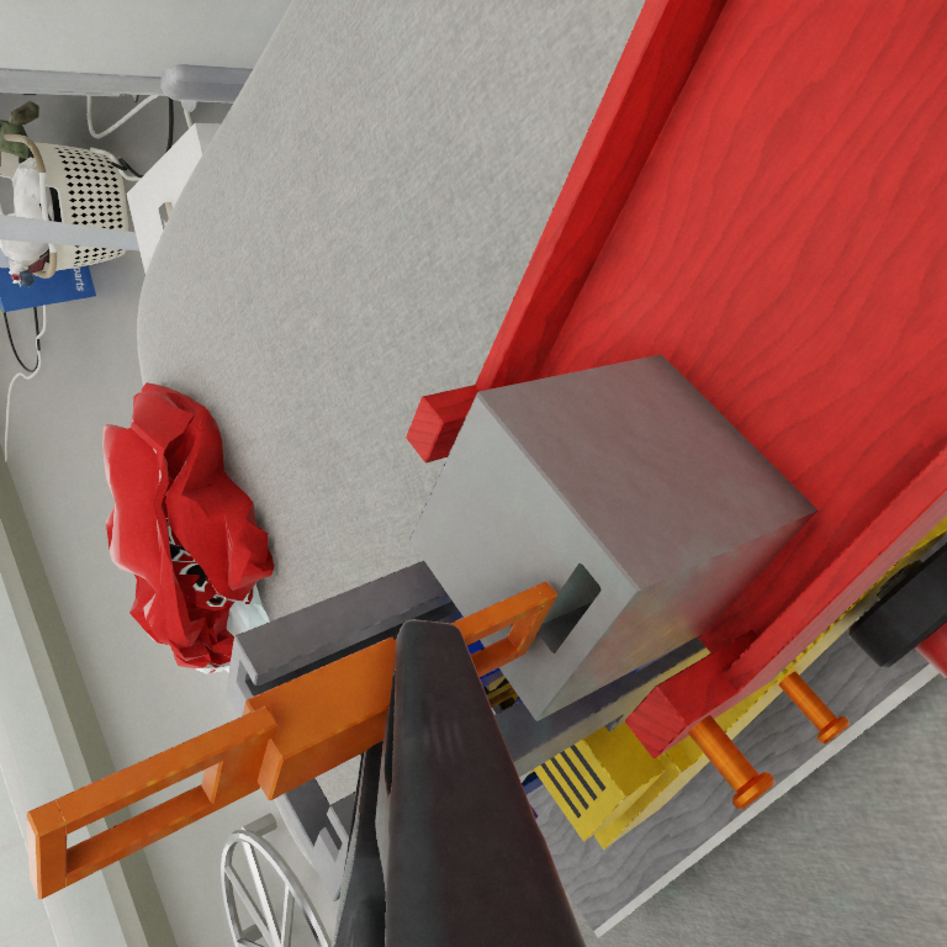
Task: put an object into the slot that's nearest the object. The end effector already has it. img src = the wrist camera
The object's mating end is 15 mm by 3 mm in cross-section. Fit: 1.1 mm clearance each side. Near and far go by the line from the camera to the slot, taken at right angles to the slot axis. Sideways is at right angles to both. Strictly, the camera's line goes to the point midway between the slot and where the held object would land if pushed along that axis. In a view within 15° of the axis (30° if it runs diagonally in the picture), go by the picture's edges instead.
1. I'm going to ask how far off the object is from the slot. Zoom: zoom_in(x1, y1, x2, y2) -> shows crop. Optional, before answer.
zoom_in(190, 290, 650, 750)
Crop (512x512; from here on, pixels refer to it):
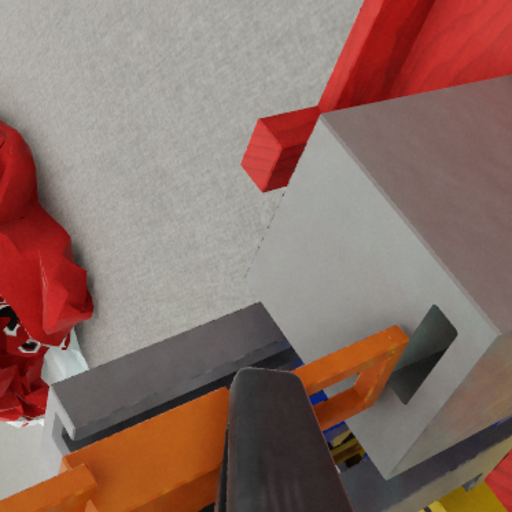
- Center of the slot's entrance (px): (419, 356)
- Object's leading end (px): (385, 365)
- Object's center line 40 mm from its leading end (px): (134, 485)
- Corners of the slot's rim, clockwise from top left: (434, 302), (459, 333), (405, 406), (383, 376)
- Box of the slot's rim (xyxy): [383, 302, 459, 406]
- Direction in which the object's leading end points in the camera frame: [0.75, -0.24, 0.62]
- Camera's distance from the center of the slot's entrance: 13.4 cm
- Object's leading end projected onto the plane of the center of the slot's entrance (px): (390, 363)
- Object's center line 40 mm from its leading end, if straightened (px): (129, 475)
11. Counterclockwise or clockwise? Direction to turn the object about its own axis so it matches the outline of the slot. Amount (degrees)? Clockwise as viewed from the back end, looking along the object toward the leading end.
Clockwise, 4°
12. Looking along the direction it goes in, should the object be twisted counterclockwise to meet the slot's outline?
No.
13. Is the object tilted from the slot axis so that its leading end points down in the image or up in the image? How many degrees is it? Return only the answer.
Up, 2°
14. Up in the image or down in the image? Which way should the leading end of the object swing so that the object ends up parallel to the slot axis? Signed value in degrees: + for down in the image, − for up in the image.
2
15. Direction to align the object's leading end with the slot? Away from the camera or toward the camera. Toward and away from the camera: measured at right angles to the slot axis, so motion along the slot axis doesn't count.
Toward
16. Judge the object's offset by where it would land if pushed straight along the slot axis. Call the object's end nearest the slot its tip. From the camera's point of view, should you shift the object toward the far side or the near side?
The near side
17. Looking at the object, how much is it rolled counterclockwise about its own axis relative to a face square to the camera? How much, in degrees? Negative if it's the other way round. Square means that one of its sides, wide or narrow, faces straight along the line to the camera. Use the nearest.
24
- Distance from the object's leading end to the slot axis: 6.4 mm
